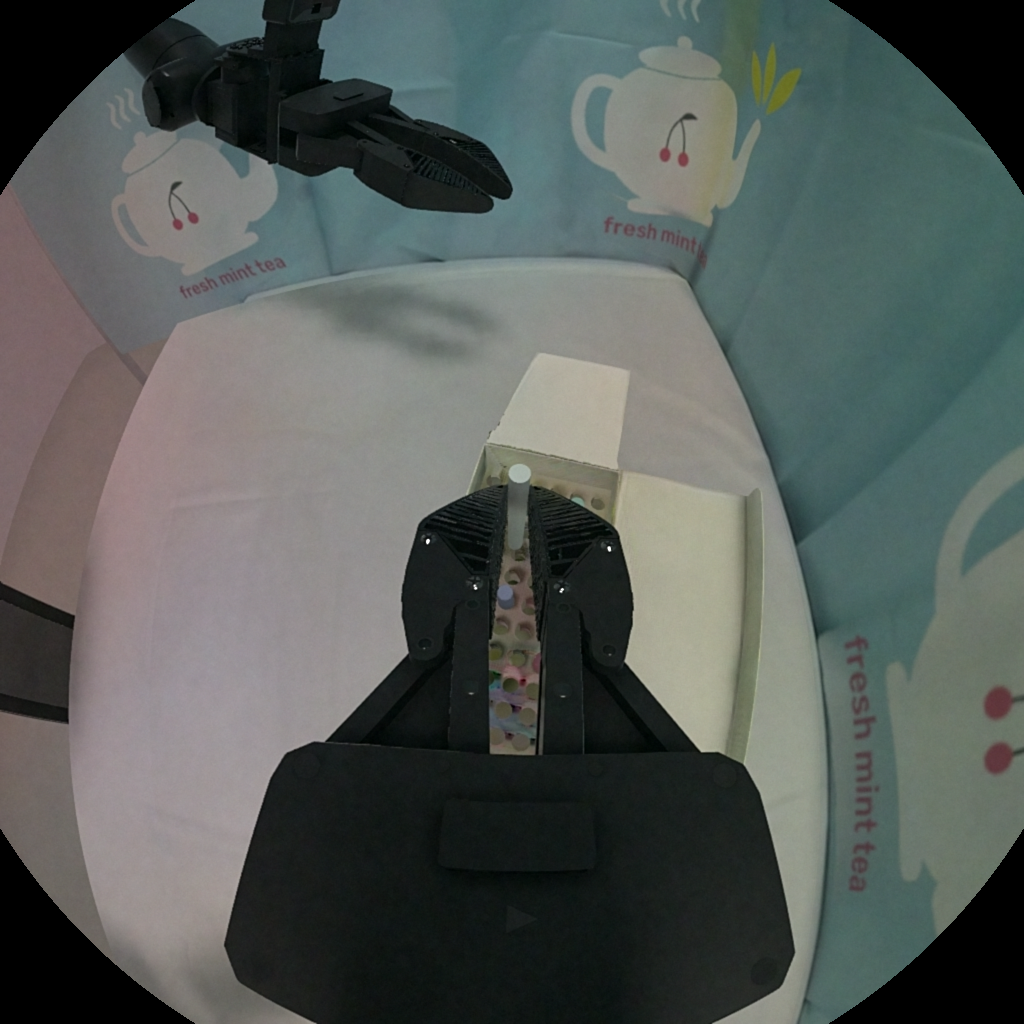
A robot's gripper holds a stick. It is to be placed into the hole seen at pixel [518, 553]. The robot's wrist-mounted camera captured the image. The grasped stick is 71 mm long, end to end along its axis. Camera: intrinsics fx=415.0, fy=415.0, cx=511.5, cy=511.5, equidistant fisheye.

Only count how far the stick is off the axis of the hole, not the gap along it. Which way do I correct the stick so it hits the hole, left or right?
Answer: right

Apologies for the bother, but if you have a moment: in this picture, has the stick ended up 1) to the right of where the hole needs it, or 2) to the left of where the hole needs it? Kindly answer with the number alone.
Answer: 2

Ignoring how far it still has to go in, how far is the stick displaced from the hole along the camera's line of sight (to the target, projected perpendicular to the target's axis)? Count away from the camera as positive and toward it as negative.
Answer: +4.8 mm

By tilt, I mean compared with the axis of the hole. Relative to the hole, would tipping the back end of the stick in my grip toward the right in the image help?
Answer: No

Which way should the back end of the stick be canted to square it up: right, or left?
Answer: It should be canted left.

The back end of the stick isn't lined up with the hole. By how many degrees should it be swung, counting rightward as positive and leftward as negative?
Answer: -2°
